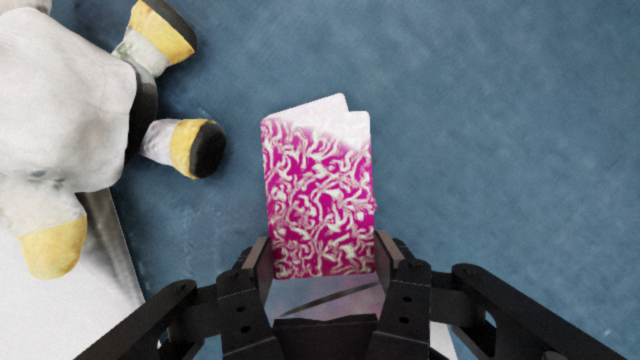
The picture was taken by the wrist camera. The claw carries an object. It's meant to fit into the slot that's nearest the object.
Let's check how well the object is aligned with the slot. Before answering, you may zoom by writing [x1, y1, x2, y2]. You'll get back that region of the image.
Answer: [230, 80, 510, 360]
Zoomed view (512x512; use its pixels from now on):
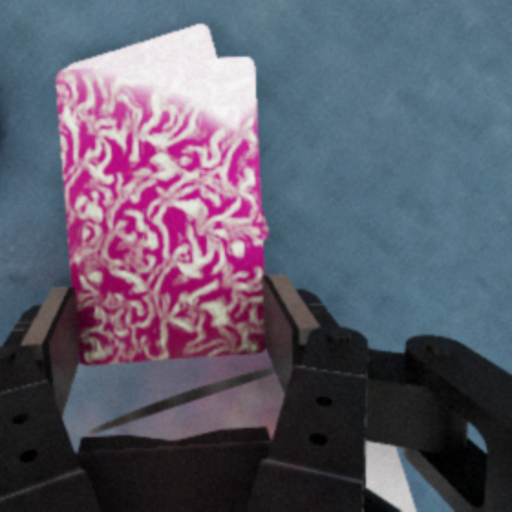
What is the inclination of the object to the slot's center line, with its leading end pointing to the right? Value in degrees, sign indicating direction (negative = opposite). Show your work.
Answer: Leading end at (173, 359)
50 mm back along its center line: (162, 194)
If it were straight, that would be at (117, 203)
The difference has a component of 45.2 px to the right
At about 3.42 px/mm, that's 45.2 / 3.42 = 13.2 mm
Its back end leans asin(13.2 / 50) = 15° that way, so its leading end points to the left
Answer: -15
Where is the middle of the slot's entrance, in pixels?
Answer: (187, 396)
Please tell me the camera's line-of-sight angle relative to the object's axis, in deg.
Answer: 66°
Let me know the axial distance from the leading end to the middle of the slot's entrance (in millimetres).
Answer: 12.2 mm
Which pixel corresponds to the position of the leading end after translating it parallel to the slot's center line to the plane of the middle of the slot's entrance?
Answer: (186, 395)
